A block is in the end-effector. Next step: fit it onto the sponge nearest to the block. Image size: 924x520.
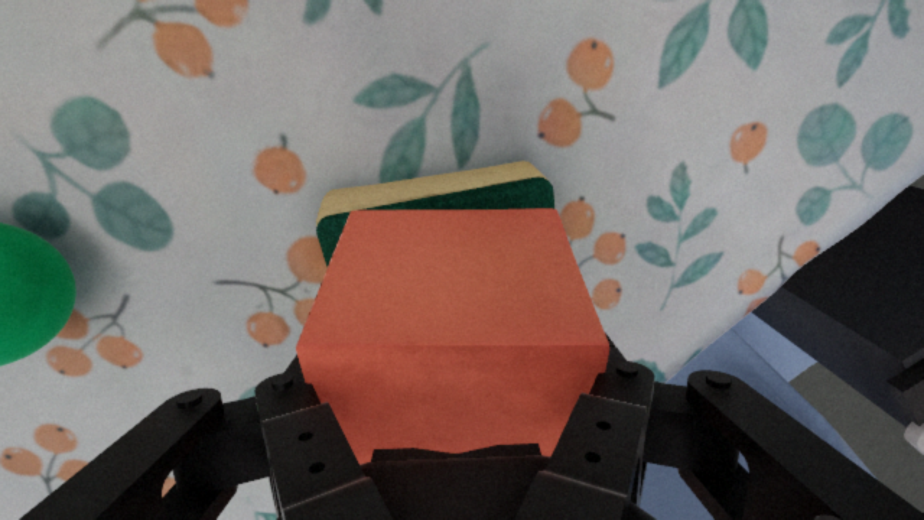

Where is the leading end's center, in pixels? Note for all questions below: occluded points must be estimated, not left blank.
[455, 288]
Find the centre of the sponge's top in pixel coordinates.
[447, 268]
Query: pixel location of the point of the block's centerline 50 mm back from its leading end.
[458, 390]
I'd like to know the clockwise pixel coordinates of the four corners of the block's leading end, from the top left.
[349, 209], [559, 206], [541, 352], [371, 356]
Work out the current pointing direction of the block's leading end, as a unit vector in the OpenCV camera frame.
[-0.03, -0.54, 0.84]
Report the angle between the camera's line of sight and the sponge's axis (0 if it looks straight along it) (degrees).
26°
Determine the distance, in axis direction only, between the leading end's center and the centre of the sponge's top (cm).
3.6 cm
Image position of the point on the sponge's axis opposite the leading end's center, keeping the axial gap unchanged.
[456, 307]
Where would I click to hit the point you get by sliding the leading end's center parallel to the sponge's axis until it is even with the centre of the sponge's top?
[446, 251]
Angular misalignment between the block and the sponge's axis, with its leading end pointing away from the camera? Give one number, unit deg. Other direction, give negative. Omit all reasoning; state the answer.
-7
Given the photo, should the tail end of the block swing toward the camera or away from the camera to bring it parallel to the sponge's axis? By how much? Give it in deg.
Toward, 7°
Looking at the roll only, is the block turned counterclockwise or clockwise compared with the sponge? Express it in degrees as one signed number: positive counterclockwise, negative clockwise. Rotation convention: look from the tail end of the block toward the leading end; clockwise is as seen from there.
-8
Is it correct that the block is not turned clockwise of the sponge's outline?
No
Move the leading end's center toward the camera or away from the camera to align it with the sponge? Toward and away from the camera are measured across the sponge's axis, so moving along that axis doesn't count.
Away
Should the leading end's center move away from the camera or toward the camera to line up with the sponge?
Away
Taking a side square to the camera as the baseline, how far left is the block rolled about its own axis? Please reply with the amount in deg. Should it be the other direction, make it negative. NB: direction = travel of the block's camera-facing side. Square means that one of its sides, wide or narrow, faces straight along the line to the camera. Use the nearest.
-1
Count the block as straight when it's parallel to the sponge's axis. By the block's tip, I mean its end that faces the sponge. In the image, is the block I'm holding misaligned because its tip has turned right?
Yes
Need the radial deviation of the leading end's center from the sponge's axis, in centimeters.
0.8 cm
